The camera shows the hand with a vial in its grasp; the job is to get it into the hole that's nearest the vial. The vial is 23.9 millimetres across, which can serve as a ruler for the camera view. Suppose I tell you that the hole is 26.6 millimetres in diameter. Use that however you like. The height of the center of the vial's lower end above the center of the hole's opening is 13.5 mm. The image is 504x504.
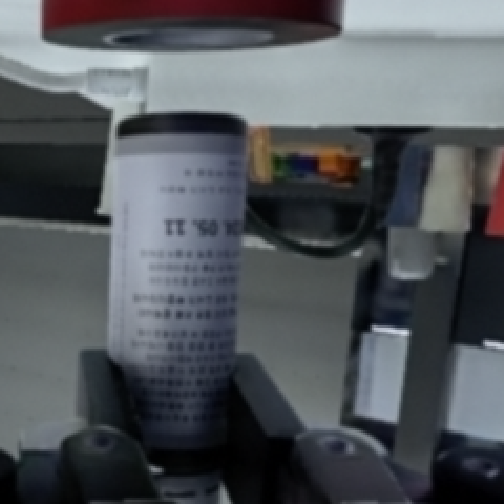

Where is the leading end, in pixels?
[181, 118]
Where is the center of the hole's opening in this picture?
[187, 39]
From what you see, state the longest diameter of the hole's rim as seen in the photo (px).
155
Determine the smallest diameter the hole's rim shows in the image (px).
16
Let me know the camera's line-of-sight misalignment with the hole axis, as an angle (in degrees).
84
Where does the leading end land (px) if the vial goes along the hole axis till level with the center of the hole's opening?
[186, 39]
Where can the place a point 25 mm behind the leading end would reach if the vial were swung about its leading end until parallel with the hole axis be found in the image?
[173, 255]
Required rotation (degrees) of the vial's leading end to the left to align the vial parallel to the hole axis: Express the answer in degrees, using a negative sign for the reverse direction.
-1
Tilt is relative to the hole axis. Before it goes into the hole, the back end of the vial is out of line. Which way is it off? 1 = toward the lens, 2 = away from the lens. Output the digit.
1
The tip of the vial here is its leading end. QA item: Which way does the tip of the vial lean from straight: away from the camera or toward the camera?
The tip leans 5° away from the camera.
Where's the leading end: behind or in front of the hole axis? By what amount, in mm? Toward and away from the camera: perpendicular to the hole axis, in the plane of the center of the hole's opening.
Can't tell exactly from this view: probably between 7.0 mm in front and 8.0 mm behind. I'd look again from closer, or from another side.
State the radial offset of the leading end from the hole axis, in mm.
0.1
